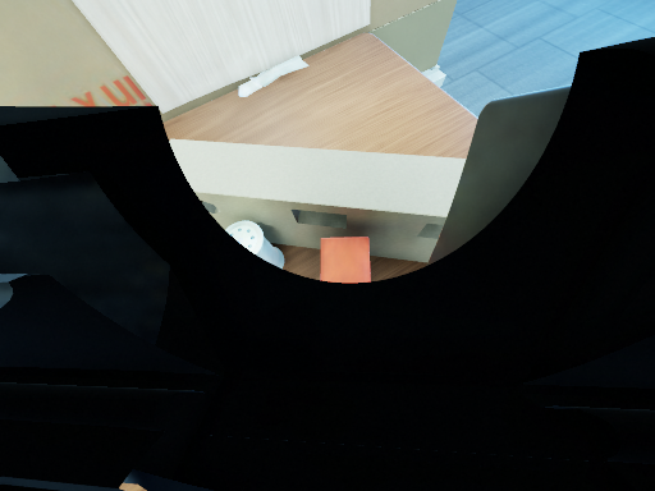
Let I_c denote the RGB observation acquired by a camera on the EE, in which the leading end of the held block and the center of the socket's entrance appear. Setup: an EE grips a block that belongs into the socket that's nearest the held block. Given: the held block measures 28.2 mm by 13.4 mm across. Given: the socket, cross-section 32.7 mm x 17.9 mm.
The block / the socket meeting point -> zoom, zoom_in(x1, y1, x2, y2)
zoom_in(280, 120, 470, 310)
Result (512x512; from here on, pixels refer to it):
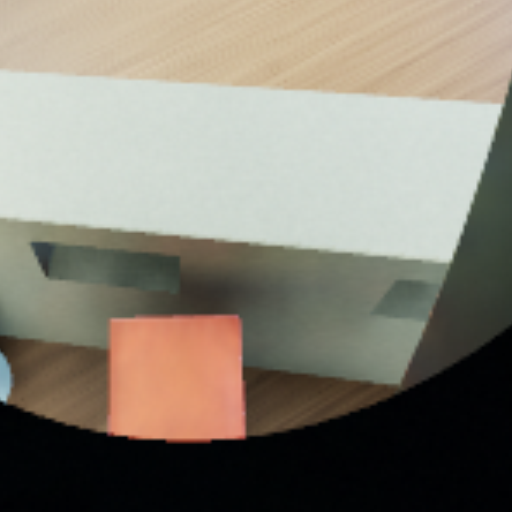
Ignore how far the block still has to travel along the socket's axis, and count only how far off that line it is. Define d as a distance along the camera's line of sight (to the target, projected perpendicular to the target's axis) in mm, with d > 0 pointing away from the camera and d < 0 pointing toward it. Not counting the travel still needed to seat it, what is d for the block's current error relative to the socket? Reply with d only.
4.1
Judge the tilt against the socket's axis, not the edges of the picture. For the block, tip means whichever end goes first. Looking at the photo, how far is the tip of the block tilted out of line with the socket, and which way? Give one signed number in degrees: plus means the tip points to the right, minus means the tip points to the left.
-10°
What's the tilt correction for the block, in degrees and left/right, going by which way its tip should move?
10° right
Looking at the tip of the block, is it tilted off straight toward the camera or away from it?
Toward
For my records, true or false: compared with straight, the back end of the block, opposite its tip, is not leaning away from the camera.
False
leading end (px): [174, 322]
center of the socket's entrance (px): [107, 268]
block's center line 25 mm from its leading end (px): [176, 434]
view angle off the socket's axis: 63 degrees
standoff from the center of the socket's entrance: 8.7 mm
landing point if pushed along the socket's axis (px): [179, 288]
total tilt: 14 degrees
